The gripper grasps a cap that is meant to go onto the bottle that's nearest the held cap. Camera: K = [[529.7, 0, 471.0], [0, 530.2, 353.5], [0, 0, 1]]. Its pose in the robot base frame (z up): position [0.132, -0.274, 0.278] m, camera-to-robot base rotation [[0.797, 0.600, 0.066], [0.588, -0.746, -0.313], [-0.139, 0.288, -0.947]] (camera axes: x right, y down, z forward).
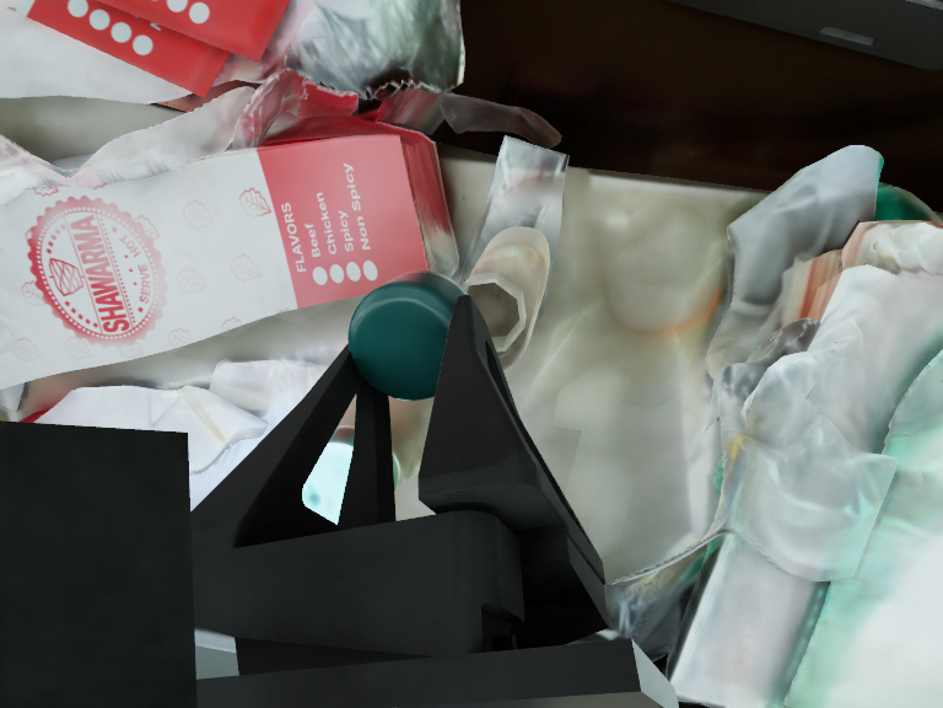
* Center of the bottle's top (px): [485, 317]
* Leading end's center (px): [425, 325]
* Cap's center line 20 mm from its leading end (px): [406, 343]
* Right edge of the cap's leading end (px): [479, 327]
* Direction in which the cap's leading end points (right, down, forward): [0.19, -0.31, 0.93]
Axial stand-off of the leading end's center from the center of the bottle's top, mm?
Can't tell exactly when looking along the axis: roughly 16 to 36 mm. A side view would help.
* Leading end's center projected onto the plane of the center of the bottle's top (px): [442, 306]
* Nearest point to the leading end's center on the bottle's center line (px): [474, 338]
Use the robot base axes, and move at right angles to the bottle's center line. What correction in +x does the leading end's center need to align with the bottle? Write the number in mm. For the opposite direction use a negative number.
15.3
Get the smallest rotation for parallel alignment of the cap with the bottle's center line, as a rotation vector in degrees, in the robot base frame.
[-3, 1, 0]
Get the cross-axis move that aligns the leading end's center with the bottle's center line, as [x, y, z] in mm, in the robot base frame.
[15.3, 6.7, 0.0]
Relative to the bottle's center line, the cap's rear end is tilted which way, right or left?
Left
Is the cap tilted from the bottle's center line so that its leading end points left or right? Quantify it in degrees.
Right, 3°
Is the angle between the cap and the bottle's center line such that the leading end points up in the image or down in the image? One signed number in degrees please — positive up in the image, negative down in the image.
2
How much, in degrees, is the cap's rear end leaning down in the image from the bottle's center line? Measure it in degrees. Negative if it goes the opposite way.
2
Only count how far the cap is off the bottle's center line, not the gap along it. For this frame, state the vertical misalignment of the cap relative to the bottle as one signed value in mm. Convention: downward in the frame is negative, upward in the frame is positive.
+3.7 mm
